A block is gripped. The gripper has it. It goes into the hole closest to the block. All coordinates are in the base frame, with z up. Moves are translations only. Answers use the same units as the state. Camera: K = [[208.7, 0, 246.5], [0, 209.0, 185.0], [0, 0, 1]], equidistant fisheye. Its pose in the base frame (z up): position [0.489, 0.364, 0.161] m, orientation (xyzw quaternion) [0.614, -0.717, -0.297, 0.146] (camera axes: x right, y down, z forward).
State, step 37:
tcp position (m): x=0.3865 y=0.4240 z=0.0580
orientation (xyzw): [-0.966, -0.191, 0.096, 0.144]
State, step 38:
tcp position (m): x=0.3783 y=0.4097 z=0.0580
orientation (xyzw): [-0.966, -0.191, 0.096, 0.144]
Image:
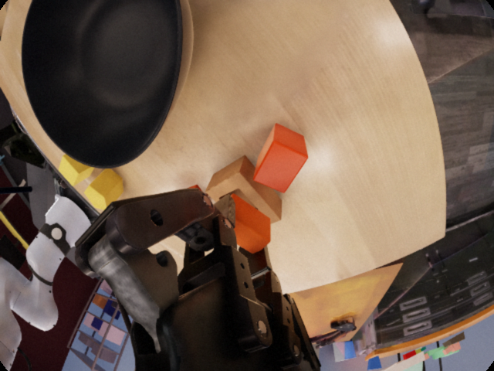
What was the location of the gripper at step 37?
x=0.3865 y=0.4240 z=0.0580

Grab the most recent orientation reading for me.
[-0.966, -0.191, 0.096, 0.144]
